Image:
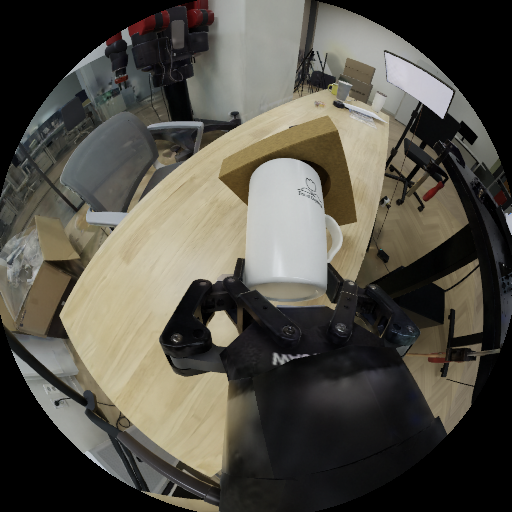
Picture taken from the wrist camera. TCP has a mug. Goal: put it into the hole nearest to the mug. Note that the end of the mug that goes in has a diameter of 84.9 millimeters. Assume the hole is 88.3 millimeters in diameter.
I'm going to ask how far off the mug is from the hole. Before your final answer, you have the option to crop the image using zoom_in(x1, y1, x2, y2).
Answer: zoom_in(150, 80, 410, 340)
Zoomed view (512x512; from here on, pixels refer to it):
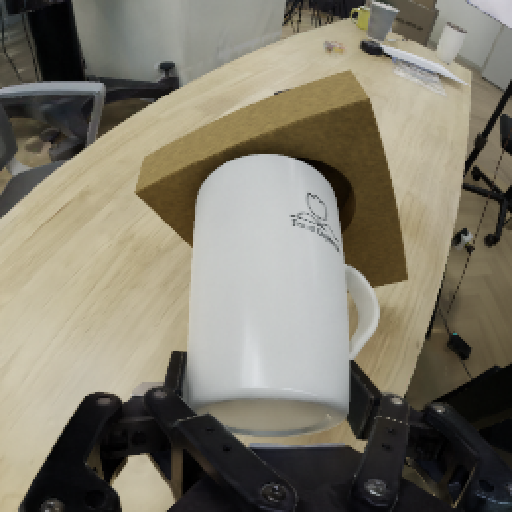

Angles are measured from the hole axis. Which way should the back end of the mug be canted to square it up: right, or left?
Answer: It should be canted right.

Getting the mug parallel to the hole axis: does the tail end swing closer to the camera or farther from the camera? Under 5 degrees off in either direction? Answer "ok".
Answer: ok

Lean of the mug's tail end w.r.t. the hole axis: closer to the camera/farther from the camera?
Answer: Closer

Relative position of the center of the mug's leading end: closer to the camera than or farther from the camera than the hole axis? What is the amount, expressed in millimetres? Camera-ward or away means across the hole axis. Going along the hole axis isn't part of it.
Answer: Closer, 9.6 mm

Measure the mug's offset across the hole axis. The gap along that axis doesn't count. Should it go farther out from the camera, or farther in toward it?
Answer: Farther out from the camera, 9.6 mm.
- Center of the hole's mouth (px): [288, 211]
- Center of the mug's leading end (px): [266, 210]
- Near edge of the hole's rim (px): [283, 156]
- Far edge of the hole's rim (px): [291, 253]
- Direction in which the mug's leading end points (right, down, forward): [0.08, -0.89, 0.45]
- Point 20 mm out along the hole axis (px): [291, 234]
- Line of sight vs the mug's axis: 41 degrees
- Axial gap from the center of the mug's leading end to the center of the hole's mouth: 7.3 mm
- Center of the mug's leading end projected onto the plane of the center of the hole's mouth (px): [265, 202]
